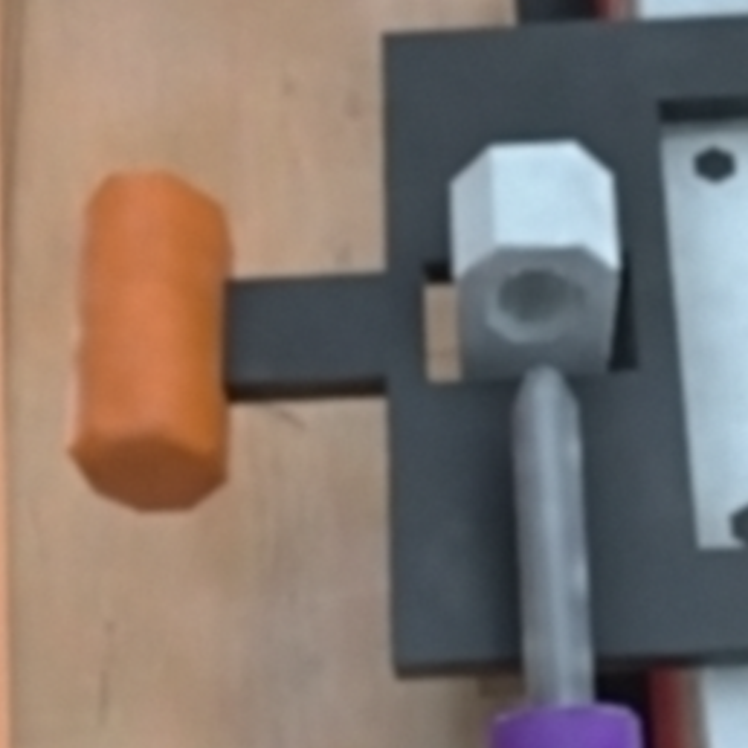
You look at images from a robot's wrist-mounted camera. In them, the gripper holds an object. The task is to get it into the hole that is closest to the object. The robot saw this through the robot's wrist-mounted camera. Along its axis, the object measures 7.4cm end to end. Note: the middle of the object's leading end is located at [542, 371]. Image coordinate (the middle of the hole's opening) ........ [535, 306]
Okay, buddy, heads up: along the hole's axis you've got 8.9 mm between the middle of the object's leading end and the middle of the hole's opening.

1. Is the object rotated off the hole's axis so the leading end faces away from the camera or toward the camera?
Toward
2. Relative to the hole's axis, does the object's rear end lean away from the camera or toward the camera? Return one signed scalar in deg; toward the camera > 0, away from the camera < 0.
-11
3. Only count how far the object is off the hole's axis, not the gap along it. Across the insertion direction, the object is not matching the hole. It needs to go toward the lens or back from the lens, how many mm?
Back from the lens, 1.6 mm.
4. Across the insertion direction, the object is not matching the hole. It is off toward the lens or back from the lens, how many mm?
Toward the lens, 1.6 mm.
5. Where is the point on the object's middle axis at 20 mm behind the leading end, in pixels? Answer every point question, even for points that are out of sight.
[553, 572]
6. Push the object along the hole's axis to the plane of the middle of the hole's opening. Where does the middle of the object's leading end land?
[538, 294]
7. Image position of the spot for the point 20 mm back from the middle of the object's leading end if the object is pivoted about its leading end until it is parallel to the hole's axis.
[552, 555]
